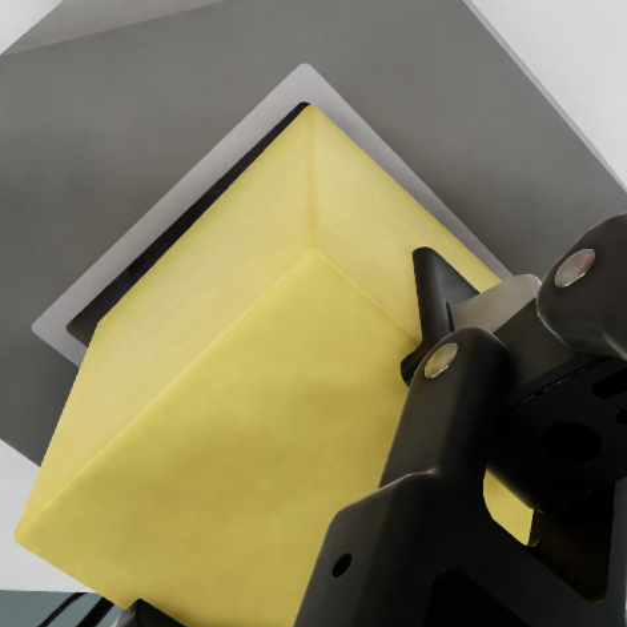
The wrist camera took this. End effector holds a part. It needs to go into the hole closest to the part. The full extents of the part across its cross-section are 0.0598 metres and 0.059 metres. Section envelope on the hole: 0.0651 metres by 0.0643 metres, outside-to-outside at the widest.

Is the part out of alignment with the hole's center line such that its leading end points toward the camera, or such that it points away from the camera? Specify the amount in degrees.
away, 0.6°

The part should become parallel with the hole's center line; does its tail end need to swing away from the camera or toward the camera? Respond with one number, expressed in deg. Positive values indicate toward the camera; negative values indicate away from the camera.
-0.6

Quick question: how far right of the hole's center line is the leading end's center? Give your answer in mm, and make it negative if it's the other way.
2.9

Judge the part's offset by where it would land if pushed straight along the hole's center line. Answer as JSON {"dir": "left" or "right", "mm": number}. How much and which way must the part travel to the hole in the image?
{"dir": "left", "mm": 2.9}

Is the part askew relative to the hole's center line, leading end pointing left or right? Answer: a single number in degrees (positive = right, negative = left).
-0.4

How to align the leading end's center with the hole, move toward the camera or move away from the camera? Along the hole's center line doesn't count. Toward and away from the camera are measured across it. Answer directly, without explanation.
away

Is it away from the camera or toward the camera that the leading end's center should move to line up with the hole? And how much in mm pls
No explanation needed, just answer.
away, 3.5 mm

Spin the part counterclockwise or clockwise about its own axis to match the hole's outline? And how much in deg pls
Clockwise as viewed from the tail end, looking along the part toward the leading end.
clockwise, 2.4°
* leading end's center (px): (315, 315)
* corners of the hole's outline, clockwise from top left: (62, 328), (304, 98), (534, 331), (297, 512)
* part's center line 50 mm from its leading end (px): (318, 477)
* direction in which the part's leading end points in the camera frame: [-0.04, -0.48, 0.88]
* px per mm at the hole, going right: 5.2

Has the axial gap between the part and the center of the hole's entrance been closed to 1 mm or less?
yes
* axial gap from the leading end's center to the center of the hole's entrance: 0.6 mm
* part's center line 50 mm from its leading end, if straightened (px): (316, 480)
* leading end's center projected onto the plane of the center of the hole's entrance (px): (315, 314)
